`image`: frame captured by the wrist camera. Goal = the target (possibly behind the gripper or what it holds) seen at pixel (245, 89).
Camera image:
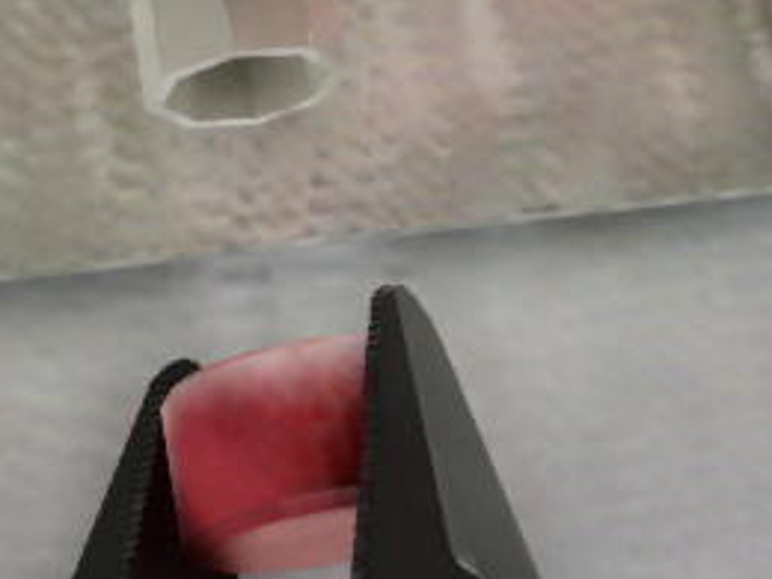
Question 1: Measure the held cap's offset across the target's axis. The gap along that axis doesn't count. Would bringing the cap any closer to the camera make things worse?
No
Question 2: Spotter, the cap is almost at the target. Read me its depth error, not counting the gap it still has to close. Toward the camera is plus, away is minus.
-6.6 mm
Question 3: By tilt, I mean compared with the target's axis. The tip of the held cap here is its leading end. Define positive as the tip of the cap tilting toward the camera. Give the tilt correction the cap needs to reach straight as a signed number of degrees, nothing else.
5
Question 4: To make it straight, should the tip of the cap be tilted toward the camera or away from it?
The tip should be tilted 5° toward the camera.
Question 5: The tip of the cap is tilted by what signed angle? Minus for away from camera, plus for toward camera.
-5°
